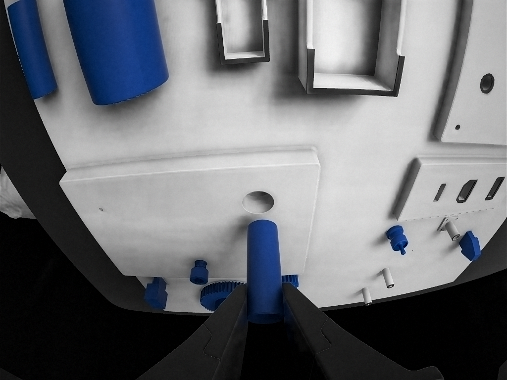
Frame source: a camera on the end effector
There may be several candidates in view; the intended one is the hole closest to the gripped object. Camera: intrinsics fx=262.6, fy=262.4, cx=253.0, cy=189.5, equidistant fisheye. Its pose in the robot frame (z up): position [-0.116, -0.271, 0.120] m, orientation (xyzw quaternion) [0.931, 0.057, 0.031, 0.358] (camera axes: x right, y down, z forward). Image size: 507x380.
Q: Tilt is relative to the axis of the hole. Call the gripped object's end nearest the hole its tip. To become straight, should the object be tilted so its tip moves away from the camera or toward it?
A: It should be tilted so its tip moves away from the camera.

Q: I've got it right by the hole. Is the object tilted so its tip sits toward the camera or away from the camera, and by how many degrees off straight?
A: Tip toward the camera, 2°

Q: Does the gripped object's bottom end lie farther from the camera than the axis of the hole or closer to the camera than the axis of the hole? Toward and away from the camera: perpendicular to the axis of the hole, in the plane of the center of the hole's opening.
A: Farther

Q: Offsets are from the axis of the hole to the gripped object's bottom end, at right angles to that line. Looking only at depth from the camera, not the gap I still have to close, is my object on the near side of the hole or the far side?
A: It's on the far side.

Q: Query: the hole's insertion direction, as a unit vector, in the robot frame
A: [0.00, 0.00, -1.00]

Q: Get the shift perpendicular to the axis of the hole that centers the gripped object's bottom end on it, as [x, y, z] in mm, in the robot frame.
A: [-3.1, 8.3, 0.0]

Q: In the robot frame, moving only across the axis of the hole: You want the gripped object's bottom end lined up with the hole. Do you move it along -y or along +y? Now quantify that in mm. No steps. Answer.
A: 8 mm +y

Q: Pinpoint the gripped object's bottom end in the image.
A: (262, 228)

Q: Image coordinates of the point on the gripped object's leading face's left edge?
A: (247, 229)

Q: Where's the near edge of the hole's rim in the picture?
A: (257, 191)

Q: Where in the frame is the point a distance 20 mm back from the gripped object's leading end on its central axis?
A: (263, 260)

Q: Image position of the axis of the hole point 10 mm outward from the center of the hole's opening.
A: (258, 216)

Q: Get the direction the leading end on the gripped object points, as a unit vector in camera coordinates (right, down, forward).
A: [-0.01, -0.69, 0.72]

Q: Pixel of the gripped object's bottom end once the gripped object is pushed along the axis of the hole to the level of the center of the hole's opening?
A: (261, 213)
